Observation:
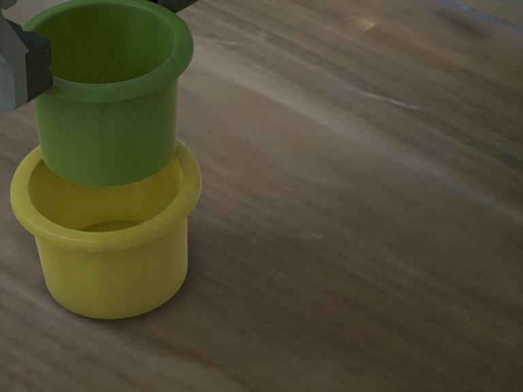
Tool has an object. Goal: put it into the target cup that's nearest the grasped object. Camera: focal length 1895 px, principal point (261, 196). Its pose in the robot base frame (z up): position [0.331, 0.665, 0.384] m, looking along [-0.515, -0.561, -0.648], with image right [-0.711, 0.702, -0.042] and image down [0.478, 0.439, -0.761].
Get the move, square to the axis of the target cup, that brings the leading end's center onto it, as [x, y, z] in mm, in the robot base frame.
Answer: [7.4, 6.3, 0.0]
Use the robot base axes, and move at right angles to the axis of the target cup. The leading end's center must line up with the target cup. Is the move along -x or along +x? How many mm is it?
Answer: +x, 7.4 mm
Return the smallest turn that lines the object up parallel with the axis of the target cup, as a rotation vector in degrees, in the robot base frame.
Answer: [-1, 3, 0]
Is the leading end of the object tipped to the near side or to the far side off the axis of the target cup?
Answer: Near side
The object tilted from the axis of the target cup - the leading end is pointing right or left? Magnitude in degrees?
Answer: Left, 2 degrees
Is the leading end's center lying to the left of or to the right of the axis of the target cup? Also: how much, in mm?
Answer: Right, 2.2 mm
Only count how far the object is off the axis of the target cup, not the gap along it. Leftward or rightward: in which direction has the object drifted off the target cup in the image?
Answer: Rightward
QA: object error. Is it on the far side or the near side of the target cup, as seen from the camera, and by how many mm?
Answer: Far side, 9.5 mm
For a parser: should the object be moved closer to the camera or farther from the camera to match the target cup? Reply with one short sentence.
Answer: It should be moved closer to the camera.
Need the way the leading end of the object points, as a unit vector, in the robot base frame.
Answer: [0.06, 0.01, -1.00]
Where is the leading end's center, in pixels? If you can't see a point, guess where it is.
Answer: (108, 147)
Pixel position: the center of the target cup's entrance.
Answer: (105, 179)
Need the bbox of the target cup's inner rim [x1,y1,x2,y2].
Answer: [28, 132, 182, 231]
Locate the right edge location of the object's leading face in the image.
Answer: (176, 141)
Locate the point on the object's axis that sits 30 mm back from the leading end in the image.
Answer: (103, 61)
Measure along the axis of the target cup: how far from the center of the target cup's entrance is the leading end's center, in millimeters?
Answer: 4.0 mm
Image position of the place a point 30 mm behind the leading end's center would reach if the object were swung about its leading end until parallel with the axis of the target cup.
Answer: (98, 64)
